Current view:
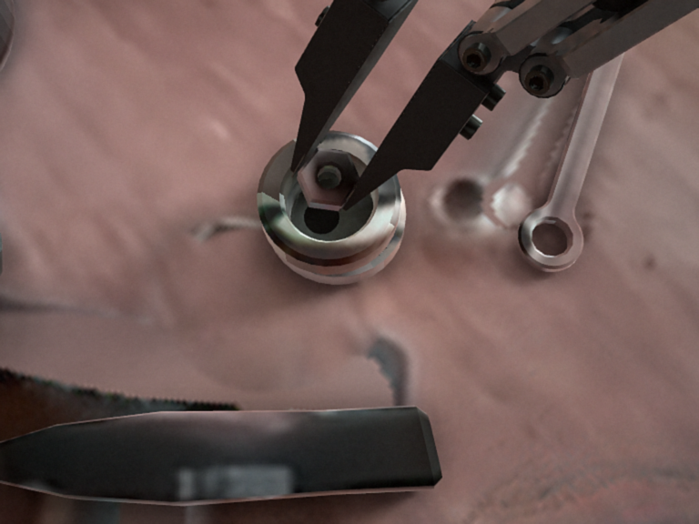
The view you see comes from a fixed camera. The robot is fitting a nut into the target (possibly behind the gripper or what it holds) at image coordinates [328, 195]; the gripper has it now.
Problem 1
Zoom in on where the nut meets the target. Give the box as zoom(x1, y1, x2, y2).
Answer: zoom(230, 40, 440, 250)
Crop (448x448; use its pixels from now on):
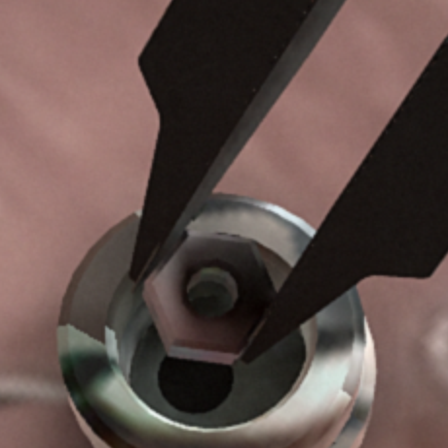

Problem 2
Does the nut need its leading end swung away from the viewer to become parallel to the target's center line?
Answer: No

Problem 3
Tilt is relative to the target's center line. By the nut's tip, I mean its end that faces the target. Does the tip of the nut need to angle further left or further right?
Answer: Further right

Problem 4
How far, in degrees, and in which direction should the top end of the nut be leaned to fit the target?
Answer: 3.1° to the left

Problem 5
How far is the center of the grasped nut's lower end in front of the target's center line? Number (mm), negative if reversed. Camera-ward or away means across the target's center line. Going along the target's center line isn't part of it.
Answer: -2

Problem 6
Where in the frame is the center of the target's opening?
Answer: (210, 330)

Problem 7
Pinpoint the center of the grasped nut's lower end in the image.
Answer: (208, 305)

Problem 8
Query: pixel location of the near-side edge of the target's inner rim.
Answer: (215, 429)

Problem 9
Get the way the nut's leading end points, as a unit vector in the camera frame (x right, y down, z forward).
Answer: [-0.07, 0.10, 0.99]

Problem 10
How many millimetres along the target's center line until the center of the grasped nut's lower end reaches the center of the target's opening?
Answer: 4 mm

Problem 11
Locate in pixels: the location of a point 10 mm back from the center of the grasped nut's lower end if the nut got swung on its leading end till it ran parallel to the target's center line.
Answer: (207, 275)

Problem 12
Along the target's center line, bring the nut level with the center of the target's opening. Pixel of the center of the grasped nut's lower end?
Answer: (209, 318)
